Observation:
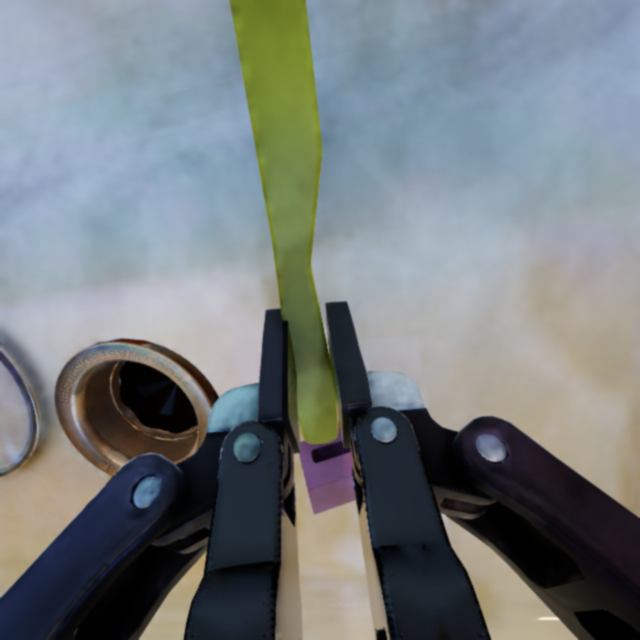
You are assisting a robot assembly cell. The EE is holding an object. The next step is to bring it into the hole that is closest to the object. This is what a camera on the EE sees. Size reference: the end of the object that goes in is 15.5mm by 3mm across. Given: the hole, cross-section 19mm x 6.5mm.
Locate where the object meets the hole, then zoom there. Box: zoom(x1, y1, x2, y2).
zoom(190, 330, 390, 530)
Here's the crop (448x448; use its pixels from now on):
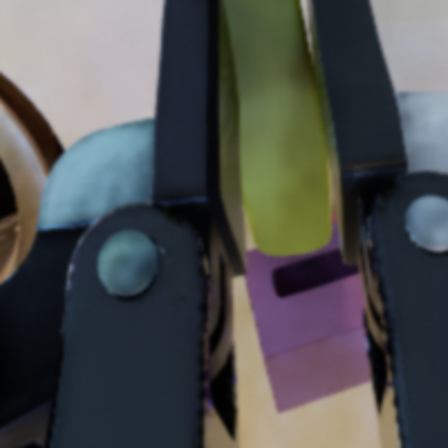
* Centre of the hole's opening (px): (317, 270)
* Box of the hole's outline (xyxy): [271, 245, 363, 297]
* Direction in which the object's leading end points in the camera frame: [0.09, 0.82, 0.56]
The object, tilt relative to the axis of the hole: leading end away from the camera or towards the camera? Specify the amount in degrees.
3 deg towards
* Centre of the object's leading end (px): (294, 249)
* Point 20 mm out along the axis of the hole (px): (310, 216)
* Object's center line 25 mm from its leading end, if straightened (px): (281, 167)
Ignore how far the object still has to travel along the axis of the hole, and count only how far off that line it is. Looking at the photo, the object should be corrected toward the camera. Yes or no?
No
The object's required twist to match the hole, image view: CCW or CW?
CCW
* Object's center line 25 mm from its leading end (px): (281, 159)
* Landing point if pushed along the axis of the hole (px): (301, 294)
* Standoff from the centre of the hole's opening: 17 mm
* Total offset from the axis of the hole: 6 mm
